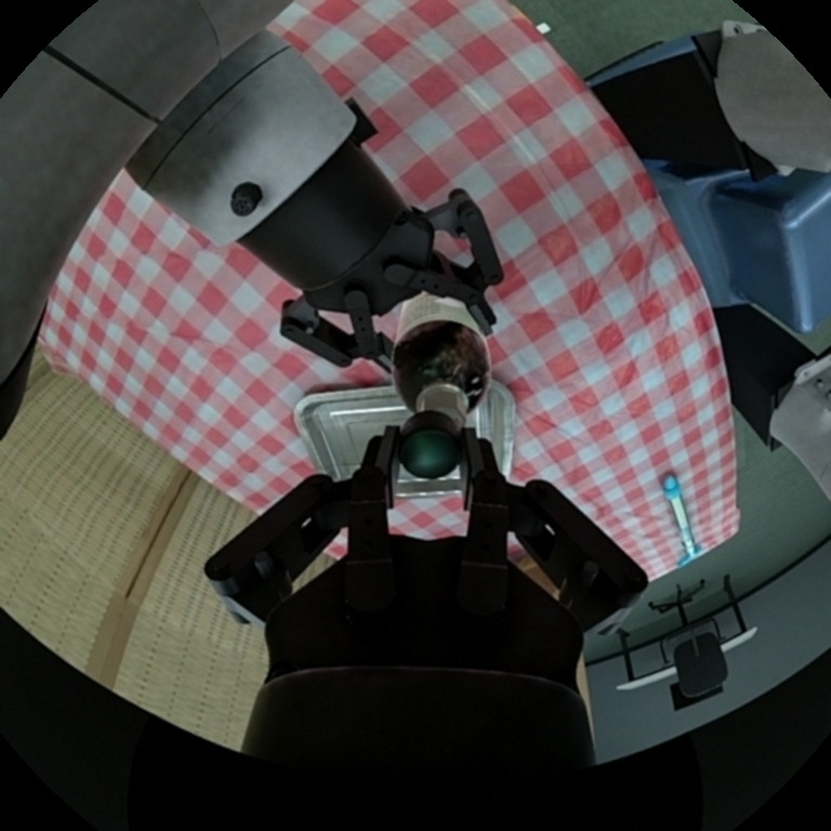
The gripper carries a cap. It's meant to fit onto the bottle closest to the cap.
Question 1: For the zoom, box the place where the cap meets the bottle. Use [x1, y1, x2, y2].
[360, 380, 480, 500]
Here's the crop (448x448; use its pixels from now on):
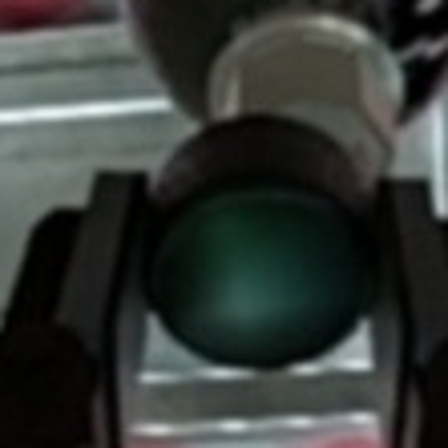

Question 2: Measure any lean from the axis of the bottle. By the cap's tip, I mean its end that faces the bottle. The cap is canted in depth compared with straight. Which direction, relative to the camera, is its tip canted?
Away from the camera

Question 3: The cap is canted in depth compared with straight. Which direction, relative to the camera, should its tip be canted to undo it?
Toward the camera

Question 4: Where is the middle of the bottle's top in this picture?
(308, 162)

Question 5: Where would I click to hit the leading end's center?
(262, 211)

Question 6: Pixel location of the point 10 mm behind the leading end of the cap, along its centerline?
(261, 252)

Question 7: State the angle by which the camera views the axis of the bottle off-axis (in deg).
40

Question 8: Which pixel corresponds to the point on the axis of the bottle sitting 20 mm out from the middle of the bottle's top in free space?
(311, 262)

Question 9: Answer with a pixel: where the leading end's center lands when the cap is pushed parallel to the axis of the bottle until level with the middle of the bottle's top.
(262, 161)
